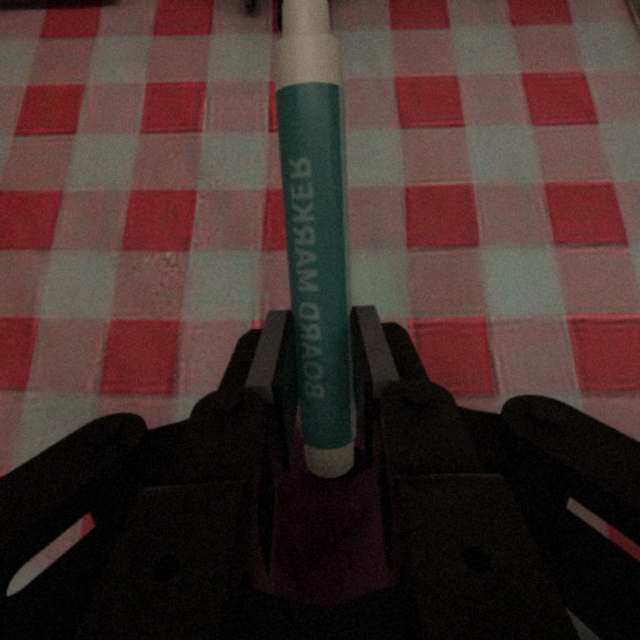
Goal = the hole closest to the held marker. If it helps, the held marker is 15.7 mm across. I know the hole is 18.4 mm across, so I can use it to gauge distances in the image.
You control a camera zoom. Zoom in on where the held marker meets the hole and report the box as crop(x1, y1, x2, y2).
crop(120, 240, 420, 540)
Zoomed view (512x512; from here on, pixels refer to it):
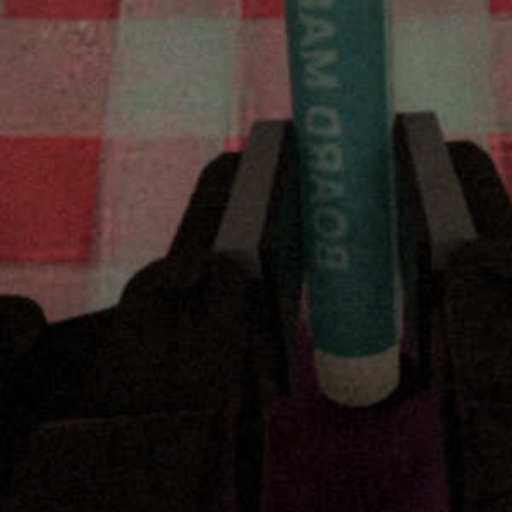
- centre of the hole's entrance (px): (374, 376)
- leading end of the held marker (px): (358, 383)
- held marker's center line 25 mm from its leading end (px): (351, 246)
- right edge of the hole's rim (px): (426, 374)
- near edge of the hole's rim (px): (376, 409)
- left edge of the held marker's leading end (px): (317, 385)
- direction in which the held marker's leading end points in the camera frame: [0.05, 0.97, 0.25]
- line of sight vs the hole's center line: 57°
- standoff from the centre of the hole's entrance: 2.0 mm
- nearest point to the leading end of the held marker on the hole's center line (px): (373, 366)
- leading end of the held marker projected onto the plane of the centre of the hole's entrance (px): (358, 394)
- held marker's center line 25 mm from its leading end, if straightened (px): (351, 245)
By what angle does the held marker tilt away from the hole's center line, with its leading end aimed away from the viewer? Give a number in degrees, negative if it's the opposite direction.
1
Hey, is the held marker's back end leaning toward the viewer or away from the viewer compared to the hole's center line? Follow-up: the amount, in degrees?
1° toward
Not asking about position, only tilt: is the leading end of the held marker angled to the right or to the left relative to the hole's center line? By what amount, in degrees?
0°
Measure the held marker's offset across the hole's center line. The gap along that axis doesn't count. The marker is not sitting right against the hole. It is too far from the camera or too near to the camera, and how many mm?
Too near to the camera, by 4.9 mm.
